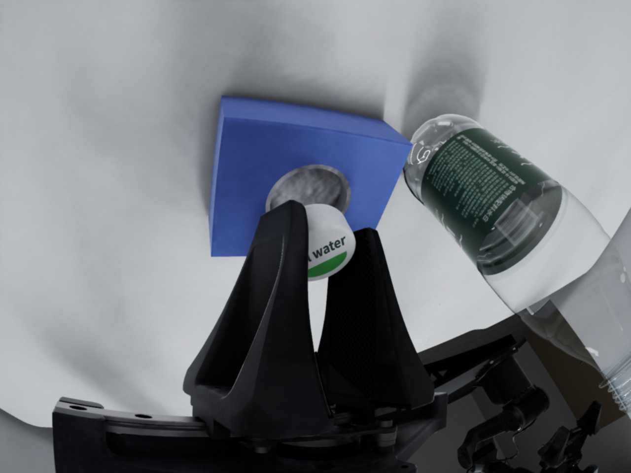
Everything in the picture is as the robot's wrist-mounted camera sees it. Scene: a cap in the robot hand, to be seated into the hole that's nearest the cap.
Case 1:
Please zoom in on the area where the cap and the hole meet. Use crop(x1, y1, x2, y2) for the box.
crop(220, 140, 400, 320)
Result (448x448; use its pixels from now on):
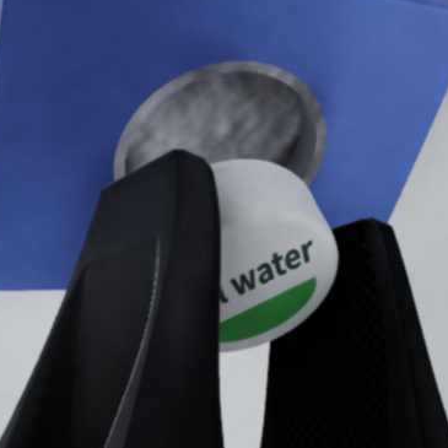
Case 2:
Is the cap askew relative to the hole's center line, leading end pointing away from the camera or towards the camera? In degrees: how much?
0°
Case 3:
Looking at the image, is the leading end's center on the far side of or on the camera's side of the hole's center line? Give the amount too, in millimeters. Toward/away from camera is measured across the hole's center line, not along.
2 mm to the camera's side
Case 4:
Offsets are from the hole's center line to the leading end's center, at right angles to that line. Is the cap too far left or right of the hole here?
left
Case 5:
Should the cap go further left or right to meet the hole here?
right
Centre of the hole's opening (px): (223, 158)
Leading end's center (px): (225, 237)
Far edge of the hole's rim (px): (252, 224)
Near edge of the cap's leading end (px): (192, 170)
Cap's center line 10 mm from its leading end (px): (243, 279)
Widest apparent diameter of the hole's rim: 199 px
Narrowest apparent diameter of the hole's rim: 153 px
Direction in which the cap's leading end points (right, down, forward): [-0.29, -0.65, 0.70]
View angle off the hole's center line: 39°
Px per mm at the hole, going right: 5.4
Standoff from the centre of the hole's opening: 21 mm
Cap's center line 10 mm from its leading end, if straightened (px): (243, 279)
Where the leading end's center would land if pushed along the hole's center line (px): (193, 164)
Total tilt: 0°
